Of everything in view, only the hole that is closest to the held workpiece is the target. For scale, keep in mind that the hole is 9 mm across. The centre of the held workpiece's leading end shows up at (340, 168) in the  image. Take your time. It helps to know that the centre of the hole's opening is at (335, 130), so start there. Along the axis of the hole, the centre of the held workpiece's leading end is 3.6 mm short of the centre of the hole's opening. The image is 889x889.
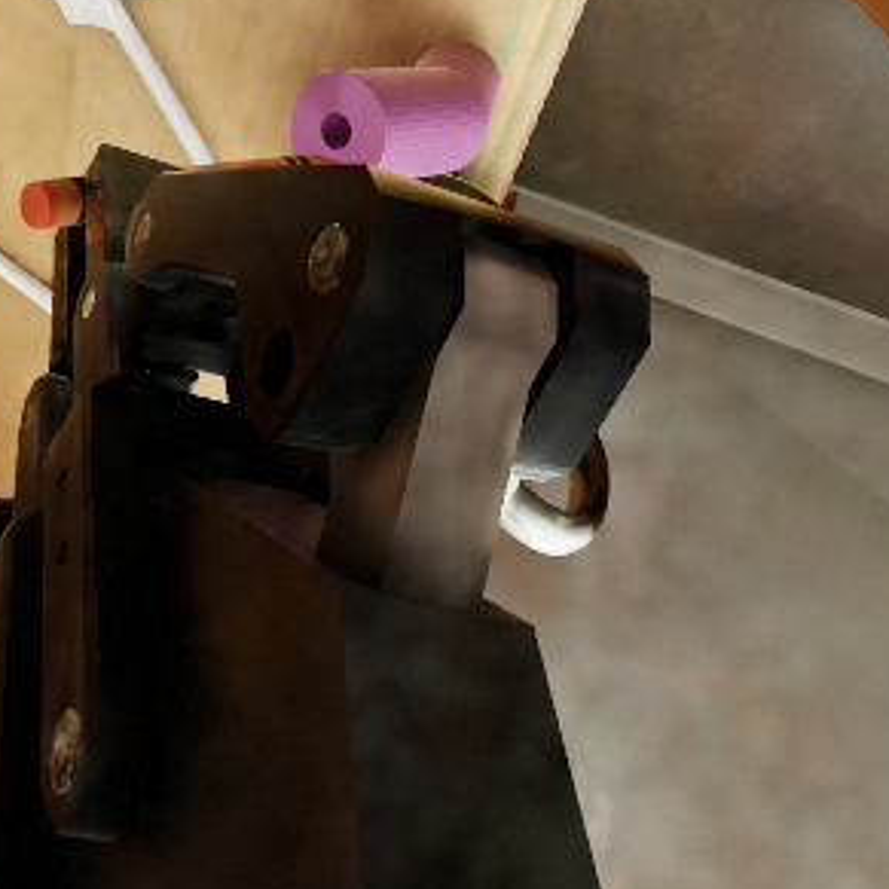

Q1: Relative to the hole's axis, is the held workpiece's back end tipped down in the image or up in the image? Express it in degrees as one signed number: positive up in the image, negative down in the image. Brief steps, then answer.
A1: Leading end at (340, 168)
50 mm back along its center line: (195, 185)
If it were straight, that would be at (188, 192)
The difference has a component of 5.4 px up in the image
At about 5.1 px/mm, that's 5.4 / 5.1 = 1.1 mm
Its back end leans asin(1.1 / 50) = 1° that way, so its leading end points down in the image
=> 1
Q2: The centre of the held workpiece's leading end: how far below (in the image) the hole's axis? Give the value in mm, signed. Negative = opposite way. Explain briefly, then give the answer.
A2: Leading end at (340, 168), hole at (335, 130)
Gap along the axis ≈ 3.6 mm
Pushed straight in, it lands at (349, 167)
Its miss has a component of 37.7 px down in the image
Scale that way ≈ 4.19 px/mm
Offset = 37.7 / 4.19 = 9.0 mm
=> 9.0
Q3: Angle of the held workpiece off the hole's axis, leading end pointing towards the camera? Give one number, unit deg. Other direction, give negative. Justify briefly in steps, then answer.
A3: If it were straight, the held workpiece would be seen about 37° from end-on
It's seen about 35° from end-on
Its back end leans 37 - 35 = 2° closer to the camera, so its leading end points farther from the camera
=> -2
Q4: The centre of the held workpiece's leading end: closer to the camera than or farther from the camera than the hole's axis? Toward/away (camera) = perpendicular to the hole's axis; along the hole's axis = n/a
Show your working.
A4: Leading end at (340, 168), hole at (335, 130)
Gap along the axis ≈ 3.6 mm
Pushed straight in, it lands at (349, 167)
Its miss has a component of 8.8 px closer to the camera
Scale that way ≈ 3.36 px/mm
Offset = 8.8 / 3.36 = 2.6 mm
=> Closer
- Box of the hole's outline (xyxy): [321, 112, 351, 149]
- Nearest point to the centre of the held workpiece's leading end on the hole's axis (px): (326, 131)
